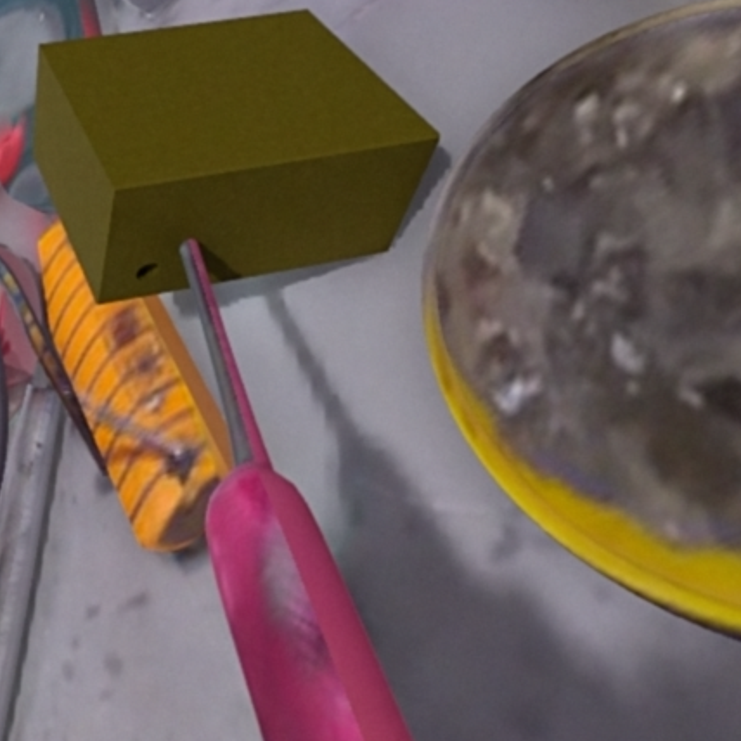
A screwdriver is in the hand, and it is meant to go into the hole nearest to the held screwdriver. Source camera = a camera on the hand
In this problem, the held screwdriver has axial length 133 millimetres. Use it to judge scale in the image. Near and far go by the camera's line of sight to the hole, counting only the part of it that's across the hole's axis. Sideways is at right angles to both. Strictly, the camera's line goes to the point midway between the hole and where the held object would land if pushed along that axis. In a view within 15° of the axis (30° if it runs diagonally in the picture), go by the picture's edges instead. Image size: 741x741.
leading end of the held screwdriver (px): (188, 247)
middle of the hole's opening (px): (147, 271)
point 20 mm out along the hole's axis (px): (189, 353)
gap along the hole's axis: 1.7 mm
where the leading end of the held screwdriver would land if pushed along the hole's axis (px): (185, 241)
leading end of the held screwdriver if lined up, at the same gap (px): (151, 278)

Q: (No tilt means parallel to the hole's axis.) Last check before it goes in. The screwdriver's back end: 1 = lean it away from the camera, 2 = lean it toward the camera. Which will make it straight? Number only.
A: 1

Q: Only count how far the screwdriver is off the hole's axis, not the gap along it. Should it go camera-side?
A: No.

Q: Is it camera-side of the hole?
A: Yes.

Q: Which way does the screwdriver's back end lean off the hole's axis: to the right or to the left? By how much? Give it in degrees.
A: left, 7°

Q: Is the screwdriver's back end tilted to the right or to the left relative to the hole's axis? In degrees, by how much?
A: left, 7°
